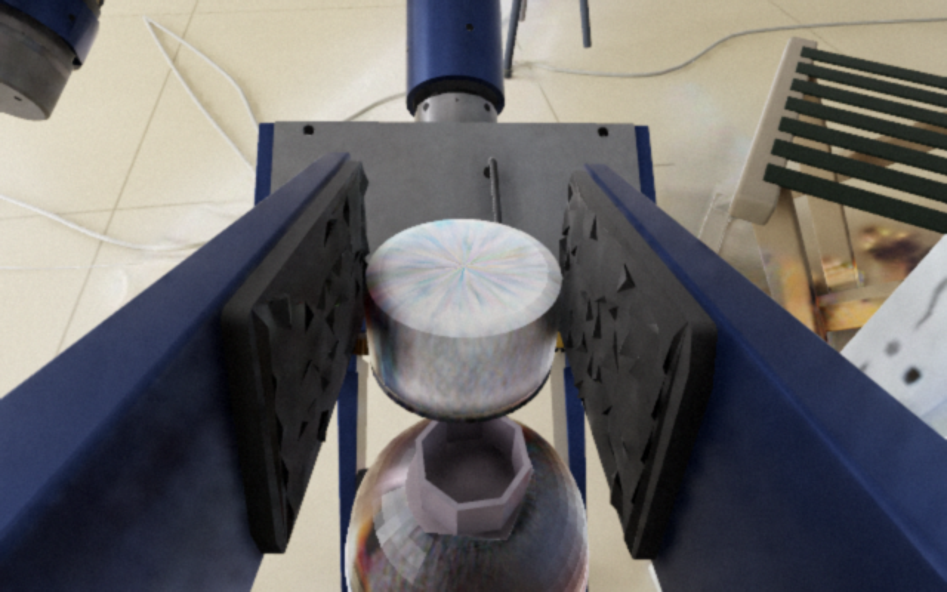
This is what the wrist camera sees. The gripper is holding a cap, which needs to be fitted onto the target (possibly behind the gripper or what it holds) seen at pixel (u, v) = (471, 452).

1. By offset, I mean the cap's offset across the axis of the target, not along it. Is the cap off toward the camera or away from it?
away
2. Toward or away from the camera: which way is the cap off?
Away from the camera
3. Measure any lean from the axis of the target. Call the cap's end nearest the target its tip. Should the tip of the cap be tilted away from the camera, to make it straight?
Yes
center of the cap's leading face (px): x=461, y=350
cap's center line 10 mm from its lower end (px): x=462, y=307
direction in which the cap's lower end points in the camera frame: [-0.03, 0.77, 0.63]
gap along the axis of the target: 37.1 mm
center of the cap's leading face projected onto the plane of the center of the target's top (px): x=459, y=448
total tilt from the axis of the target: 8°
